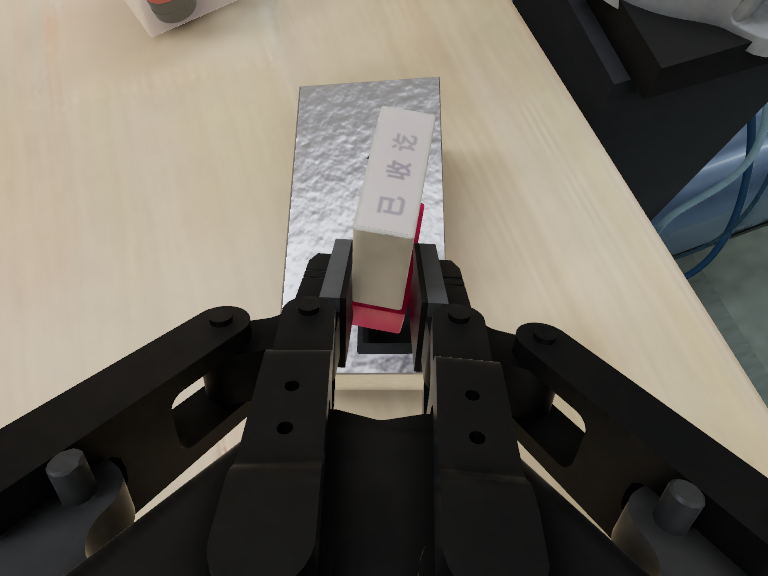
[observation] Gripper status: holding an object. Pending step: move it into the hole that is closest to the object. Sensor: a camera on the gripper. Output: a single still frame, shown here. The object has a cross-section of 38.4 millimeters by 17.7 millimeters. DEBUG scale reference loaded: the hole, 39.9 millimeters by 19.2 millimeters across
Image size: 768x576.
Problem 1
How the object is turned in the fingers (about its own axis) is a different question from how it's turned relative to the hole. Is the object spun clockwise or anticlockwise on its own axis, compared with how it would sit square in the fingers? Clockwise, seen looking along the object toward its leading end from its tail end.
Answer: Clockwise
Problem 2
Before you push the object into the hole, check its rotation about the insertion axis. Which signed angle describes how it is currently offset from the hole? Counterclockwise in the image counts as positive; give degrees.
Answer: -10°
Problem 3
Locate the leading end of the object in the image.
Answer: (384, 277)
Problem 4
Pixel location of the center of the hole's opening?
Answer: (388, 292)
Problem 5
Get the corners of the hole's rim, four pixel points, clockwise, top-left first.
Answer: (364, 245), (412, 244), (413, 342), (362, 343)
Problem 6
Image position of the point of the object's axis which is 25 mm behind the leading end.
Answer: (387, 246)
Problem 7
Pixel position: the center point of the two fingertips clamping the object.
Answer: (383, 278)
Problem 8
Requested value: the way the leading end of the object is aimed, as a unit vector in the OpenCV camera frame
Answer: [-0.04, 0.35, 0.94]
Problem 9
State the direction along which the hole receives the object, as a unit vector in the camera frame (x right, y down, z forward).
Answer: [0.11, 0.31, 0.94]
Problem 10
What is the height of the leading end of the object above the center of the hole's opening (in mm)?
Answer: 16.7
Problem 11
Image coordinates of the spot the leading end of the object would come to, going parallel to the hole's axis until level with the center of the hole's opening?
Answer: (389, 292)
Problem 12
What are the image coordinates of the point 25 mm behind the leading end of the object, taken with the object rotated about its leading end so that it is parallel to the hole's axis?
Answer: (375, 250)
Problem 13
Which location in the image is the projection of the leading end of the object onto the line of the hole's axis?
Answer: (383, 277)
